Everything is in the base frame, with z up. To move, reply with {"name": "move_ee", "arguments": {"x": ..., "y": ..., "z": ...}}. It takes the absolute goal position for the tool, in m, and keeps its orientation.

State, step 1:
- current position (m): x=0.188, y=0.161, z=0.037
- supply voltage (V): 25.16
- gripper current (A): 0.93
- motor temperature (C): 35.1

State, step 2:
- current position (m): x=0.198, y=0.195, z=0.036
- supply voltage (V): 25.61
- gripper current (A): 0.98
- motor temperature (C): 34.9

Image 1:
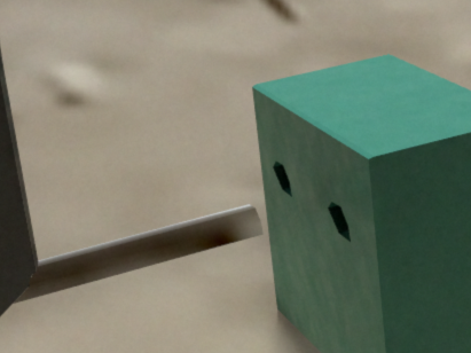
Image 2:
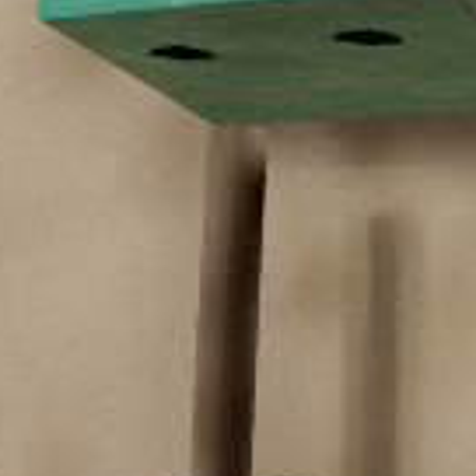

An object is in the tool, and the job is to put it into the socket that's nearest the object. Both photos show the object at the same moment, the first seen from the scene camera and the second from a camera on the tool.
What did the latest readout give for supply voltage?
25.61 V
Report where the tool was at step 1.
x=0.188, y=0.161, z=0.037
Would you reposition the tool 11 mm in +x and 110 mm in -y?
{"name": "move_ee", "arguments": {"x": 0.209, "y": 0.085, "z": 0.036}}
